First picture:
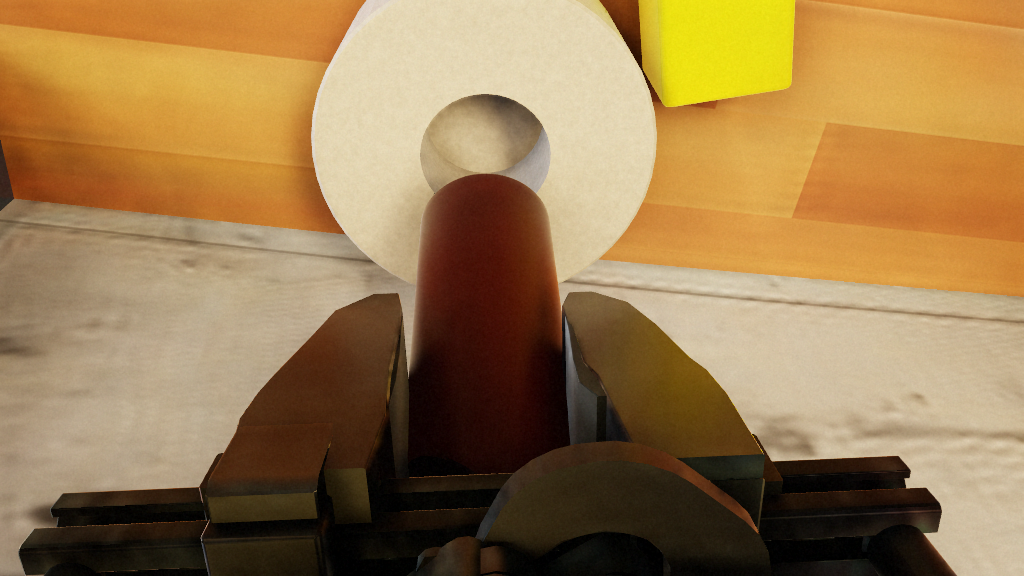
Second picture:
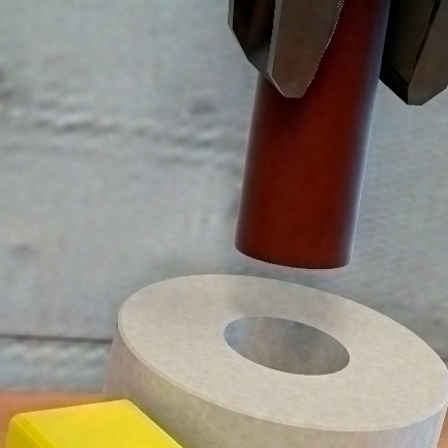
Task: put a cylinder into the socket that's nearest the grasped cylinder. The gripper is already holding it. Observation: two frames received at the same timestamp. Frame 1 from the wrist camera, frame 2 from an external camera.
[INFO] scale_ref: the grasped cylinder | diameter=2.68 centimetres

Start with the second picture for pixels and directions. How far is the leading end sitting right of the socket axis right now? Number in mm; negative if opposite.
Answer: -3.6
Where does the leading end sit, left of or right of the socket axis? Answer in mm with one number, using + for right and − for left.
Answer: -3.6
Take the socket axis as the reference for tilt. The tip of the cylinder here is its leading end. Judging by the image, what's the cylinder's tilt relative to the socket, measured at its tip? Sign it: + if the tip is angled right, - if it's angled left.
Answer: 5°
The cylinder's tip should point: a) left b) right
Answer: a
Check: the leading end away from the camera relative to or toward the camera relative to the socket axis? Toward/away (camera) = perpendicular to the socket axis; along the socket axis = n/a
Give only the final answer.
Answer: Away
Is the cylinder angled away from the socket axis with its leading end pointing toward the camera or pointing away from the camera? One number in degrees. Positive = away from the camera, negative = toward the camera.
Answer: -7
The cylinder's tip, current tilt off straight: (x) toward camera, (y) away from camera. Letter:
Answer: x
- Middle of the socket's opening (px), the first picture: (485, 157)
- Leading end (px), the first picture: (485, 226)
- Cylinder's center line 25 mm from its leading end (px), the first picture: (487, 307)
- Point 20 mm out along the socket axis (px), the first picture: (486, 196)
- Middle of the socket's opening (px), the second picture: (286, 345)
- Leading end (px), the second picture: (292, 253)
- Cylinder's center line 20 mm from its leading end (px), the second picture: (304, 168)
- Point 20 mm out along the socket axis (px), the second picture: (305, 265)
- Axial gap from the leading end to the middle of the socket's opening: 19.6 mm
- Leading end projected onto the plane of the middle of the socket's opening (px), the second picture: (273, 331)
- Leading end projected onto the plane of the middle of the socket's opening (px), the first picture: (484, 186)
